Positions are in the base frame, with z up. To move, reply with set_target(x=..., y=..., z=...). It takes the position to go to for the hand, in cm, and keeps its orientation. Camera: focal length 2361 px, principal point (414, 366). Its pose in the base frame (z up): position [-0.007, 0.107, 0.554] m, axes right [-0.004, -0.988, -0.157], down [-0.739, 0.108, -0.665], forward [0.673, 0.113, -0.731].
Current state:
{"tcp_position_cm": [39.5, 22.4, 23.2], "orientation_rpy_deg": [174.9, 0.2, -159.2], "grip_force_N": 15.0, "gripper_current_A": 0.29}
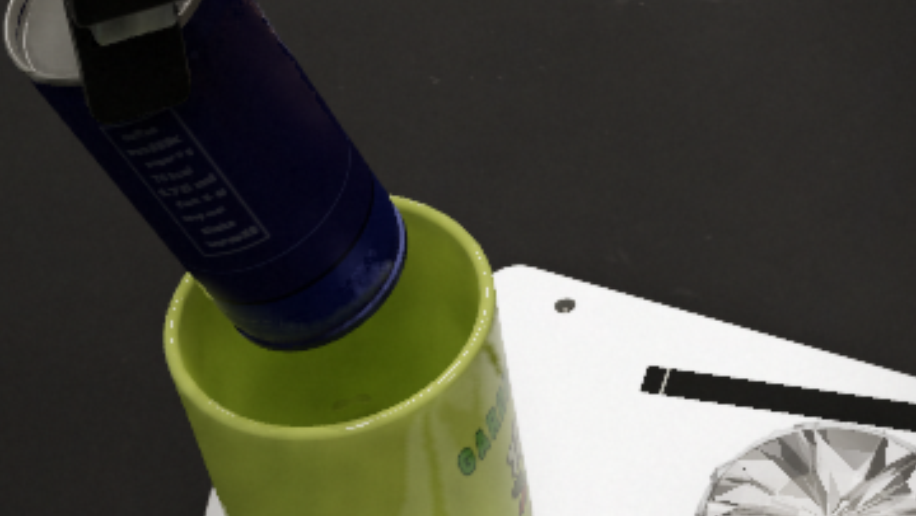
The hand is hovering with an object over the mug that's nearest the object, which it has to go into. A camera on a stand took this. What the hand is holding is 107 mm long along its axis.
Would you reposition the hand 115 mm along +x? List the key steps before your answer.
Now at [39.5, 22.4, 23.2]
Move by [11.5, 0.0, 0.0]
x: 39.5 + 11.5 = 51.0
y: 22.4 + 0.0 = 22.4
z: 23.2 + 0.0 = 23.2
Answer: set_target(x=51.0, y=22.4, z=23.2)
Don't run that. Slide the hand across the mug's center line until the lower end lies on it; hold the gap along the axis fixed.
set_target(x=39.6, y=22.4, z=23.2)
